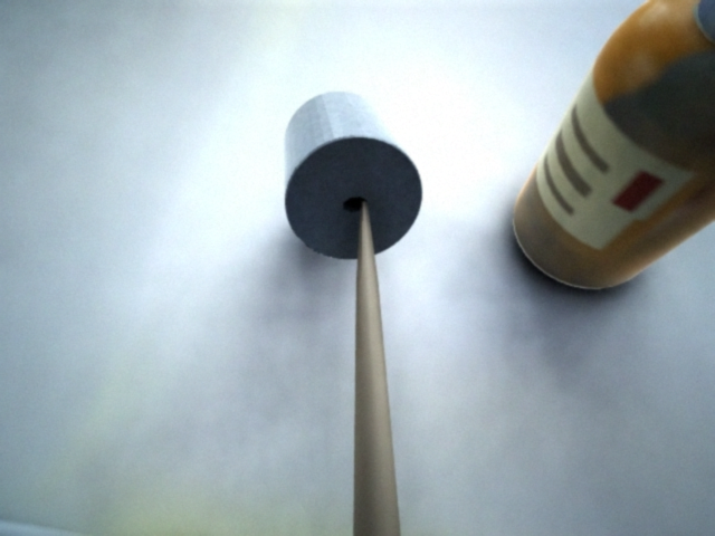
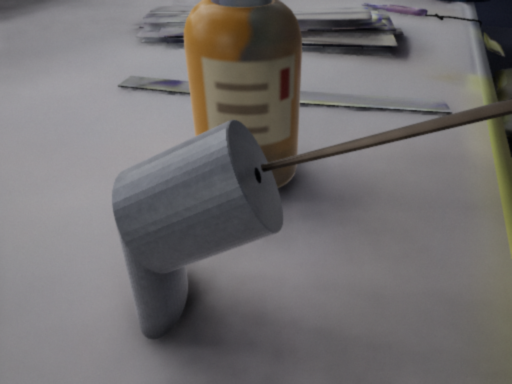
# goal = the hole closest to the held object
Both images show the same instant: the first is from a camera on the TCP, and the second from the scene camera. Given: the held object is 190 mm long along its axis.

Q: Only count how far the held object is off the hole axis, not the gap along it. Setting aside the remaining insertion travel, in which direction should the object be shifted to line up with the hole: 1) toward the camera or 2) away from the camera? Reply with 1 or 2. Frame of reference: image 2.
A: 1
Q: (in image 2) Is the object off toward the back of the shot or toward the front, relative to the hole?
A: Toward the back
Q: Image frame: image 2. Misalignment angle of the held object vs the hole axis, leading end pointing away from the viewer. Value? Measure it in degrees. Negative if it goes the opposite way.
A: 5
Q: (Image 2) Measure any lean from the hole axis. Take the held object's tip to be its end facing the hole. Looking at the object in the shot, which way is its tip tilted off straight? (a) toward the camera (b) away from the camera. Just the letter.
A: b
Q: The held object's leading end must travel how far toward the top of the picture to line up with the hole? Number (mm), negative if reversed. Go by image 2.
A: -1.8
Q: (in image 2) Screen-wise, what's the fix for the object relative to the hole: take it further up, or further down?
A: Take it further down on the screen.
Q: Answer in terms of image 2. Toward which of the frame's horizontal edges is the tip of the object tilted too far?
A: Toward the top edge
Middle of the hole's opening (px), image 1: (355, 204)
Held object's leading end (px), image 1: (364, 204)
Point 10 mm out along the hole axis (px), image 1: (360, 220)
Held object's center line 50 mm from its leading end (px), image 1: (369, 331)
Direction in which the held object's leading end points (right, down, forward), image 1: [-0.01, -0.68, 0.73]
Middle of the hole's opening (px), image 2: (257, 175)
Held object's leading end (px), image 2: (262, 168)
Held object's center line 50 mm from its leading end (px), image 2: (403, 133)
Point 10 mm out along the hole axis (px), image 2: (282, 165)
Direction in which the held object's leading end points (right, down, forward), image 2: [-0.91, 0.21, 0.37]
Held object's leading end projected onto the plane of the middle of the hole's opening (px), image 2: (257, 170)
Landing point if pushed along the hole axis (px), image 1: (363, 201)
